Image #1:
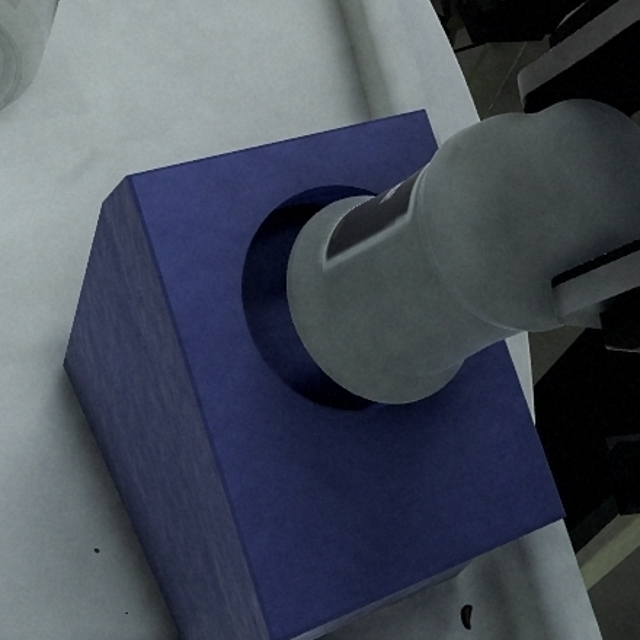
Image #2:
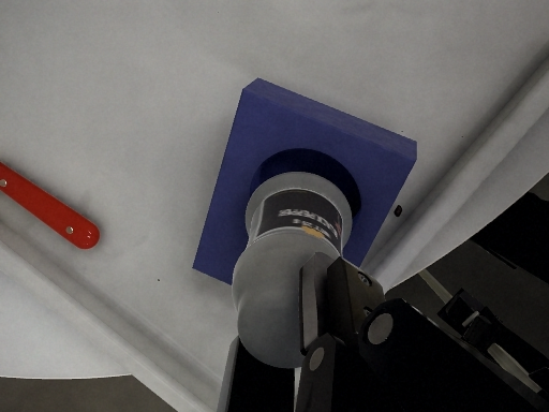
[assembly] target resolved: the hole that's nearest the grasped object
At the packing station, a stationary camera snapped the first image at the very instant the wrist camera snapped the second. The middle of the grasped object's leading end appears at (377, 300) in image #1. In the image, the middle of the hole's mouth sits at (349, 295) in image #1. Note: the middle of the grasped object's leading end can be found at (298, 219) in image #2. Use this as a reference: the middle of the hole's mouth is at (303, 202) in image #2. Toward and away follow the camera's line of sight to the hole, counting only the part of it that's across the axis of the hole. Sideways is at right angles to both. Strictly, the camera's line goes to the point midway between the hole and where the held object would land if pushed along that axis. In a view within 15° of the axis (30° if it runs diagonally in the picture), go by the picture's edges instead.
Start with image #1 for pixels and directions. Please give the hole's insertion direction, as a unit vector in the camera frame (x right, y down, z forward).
[-0.40, 0.25, 0.88]
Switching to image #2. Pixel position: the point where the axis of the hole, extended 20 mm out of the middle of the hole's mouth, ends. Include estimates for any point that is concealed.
(293, 224)
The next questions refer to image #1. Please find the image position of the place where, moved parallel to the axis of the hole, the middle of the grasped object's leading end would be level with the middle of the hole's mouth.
(358, 308)
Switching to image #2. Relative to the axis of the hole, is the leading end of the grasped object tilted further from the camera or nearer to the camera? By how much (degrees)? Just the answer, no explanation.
Further, 4°
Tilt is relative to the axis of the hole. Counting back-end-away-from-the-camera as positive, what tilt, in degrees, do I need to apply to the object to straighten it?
4 degrees
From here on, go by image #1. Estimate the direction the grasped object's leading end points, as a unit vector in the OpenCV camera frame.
[-0.50, 0.34, 0.80]
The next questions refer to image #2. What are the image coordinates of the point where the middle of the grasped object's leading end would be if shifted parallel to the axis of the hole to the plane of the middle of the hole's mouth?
(303, 208)
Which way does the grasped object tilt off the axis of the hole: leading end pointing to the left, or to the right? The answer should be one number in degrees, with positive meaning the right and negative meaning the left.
-8
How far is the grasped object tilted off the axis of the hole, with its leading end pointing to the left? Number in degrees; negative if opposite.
+8
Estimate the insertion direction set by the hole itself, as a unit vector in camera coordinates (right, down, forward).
[0.26, -0.45, 0.85]
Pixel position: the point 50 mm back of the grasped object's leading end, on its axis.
(289, 292)
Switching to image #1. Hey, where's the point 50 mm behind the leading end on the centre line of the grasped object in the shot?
(531, 216)
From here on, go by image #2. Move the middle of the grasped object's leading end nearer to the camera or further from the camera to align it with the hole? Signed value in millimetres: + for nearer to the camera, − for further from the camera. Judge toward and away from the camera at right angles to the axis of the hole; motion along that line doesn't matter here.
+3.2
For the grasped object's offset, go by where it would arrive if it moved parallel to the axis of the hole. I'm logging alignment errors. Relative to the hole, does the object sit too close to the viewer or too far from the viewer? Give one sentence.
It sits too far from the viewer.
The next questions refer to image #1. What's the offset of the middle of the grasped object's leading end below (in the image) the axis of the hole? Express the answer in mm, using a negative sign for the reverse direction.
+3.3
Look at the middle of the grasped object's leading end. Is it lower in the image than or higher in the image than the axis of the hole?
Lower
